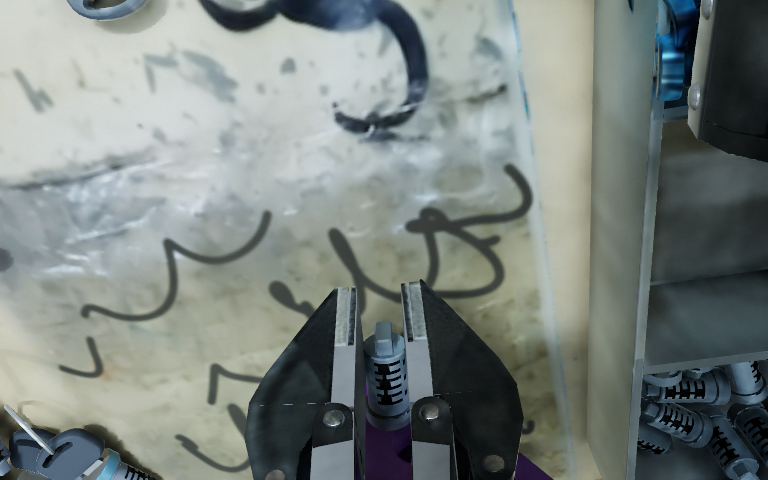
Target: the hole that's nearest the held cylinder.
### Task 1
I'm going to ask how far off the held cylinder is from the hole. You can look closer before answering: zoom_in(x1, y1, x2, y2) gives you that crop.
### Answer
zoom_in(250, 250, 480, 480)
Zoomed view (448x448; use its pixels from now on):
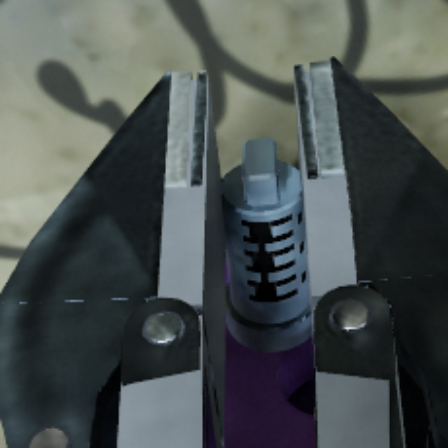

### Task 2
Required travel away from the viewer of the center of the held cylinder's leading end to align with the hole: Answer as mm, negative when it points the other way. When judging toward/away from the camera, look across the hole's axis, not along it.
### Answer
5

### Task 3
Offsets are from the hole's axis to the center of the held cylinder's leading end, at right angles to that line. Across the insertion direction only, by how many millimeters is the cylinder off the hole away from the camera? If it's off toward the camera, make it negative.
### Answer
-5 mm

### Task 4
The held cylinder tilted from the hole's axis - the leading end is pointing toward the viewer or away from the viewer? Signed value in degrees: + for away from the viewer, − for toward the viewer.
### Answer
1

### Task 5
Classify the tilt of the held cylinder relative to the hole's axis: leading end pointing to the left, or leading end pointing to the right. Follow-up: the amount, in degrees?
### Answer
left, 1°
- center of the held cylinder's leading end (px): (273, 316)
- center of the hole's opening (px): (329, 373)
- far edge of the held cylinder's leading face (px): (270, 282)
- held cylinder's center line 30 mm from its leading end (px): (260, 162)
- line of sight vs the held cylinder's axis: 44°
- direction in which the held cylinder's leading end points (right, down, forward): [0.07, 0.88, 0.48]
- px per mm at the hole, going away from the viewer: 4.8
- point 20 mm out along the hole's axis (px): (321, 284)
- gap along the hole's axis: 19 mm
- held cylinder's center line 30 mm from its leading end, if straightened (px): (254, 161)
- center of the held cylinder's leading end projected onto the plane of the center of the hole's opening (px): (283, 402)
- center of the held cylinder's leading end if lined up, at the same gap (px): (321, 288)
